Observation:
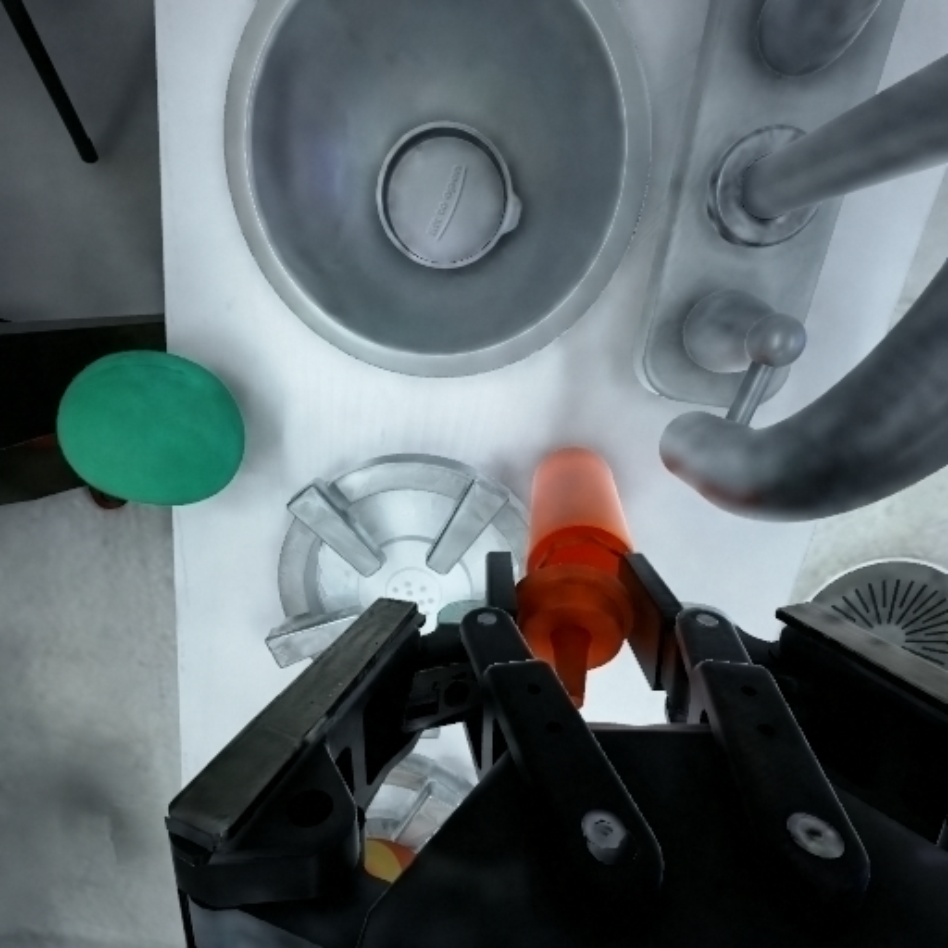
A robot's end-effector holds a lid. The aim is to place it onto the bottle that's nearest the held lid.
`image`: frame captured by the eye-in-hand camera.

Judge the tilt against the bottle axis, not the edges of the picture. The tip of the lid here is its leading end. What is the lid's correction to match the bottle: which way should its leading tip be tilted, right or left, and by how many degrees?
Left, 4 degrees

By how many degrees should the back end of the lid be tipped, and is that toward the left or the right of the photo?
4°, toward the right.

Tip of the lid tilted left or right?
Right

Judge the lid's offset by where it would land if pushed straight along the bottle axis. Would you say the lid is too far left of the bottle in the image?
Yes

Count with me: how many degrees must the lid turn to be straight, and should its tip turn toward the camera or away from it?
15 degrees, away from the camera.
